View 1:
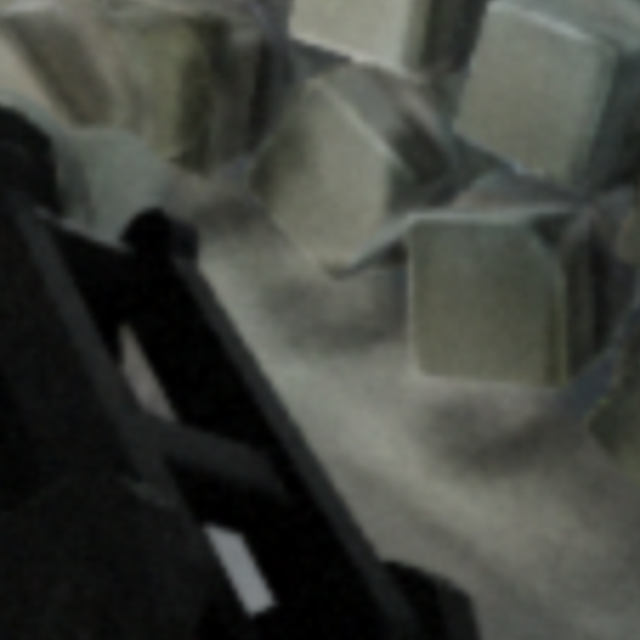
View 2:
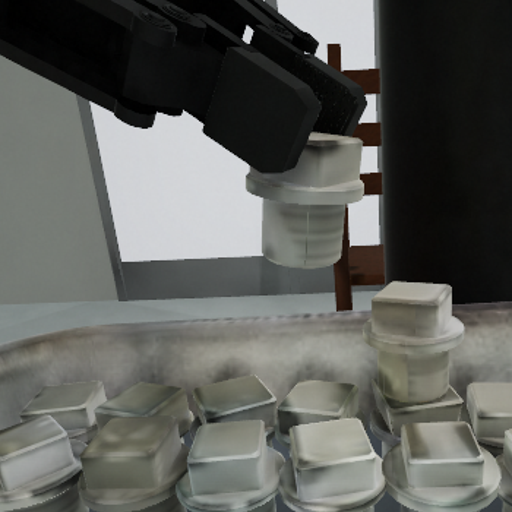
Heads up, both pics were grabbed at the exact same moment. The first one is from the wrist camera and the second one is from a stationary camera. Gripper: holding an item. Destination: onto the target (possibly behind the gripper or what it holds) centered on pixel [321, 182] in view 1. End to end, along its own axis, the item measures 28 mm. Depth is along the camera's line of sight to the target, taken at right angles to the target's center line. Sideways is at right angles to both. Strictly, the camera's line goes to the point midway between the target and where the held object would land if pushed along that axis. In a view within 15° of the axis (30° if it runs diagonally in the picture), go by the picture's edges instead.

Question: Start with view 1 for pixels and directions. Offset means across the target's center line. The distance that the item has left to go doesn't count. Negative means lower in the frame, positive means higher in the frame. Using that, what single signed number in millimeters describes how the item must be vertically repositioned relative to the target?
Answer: -2 mm
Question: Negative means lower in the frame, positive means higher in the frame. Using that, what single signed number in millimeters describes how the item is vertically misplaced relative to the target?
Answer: +2 mm
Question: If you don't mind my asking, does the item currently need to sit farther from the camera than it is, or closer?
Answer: farther
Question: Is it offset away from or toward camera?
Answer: Toward
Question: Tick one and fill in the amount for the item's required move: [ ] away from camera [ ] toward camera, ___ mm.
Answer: Away from camera, 4 mm
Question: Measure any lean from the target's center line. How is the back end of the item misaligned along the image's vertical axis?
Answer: Tilted up
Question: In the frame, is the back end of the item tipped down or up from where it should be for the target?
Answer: up
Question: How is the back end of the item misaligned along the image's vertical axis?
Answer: Tilted up
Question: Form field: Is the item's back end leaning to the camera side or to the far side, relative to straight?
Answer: The back end leans 2° to the far side.
